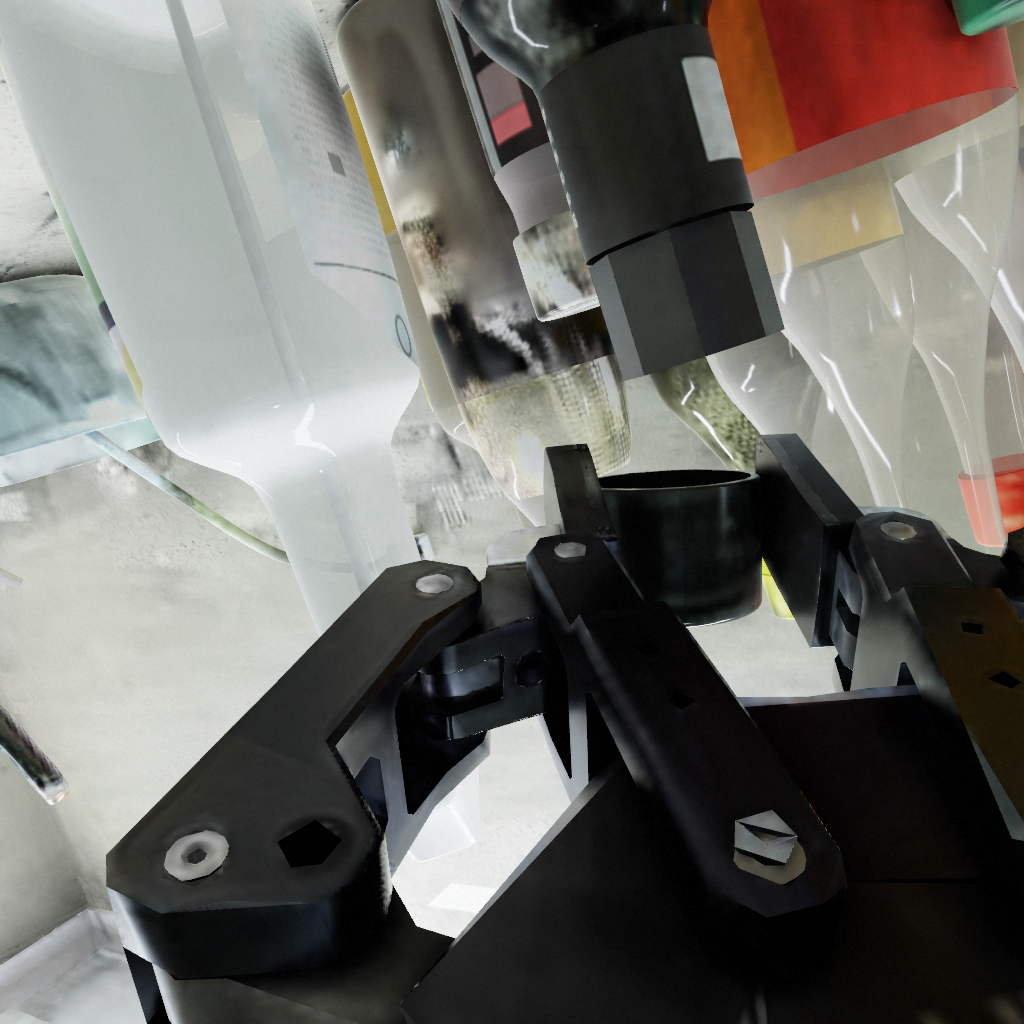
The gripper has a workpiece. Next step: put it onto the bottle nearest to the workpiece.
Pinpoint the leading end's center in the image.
(666,477)

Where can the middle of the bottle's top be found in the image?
(702,355)

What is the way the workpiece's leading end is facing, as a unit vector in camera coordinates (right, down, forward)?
[-0.07, -0.99, -0.13]

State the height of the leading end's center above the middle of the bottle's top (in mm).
19.1 mm

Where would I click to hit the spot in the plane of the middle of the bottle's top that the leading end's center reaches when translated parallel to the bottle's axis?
(635,377)

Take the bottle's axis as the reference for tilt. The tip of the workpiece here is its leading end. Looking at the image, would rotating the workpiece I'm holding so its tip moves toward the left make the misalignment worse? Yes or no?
No

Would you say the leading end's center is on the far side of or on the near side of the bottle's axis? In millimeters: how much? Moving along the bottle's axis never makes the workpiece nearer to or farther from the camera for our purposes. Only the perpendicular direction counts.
Unclear from this view: probably between 6.0 mm to the near side and 12.0 mm to the far side. A closer look or another angle would help.
